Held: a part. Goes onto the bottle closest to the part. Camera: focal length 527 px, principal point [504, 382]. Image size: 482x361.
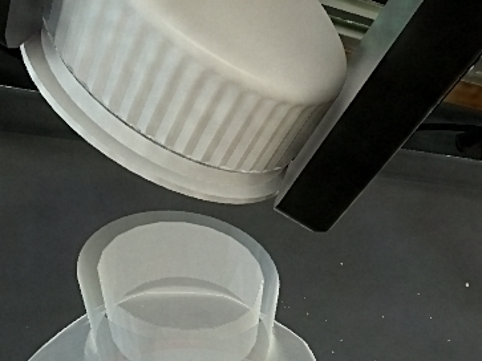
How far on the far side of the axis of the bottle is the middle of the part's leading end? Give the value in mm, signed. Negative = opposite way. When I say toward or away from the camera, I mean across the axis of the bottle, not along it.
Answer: 0
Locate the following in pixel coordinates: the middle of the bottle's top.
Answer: [186, 273]
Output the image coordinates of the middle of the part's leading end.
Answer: [178, 105]
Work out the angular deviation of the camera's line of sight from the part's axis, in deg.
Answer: 52°
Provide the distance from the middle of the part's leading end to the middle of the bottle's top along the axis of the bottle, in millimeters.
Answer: 29 mm
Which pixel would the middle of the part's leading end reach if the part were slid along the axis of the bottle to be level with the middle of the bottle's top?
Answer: [184, 273]
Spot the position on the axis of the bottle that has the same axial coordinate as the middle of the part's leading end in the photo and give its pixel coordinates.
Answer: [180, 105]
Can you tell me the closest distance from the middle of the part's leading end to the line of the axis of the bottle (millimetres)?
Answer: 0 mm
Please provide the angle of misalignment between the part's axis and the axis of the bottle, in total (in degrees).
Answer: 19°
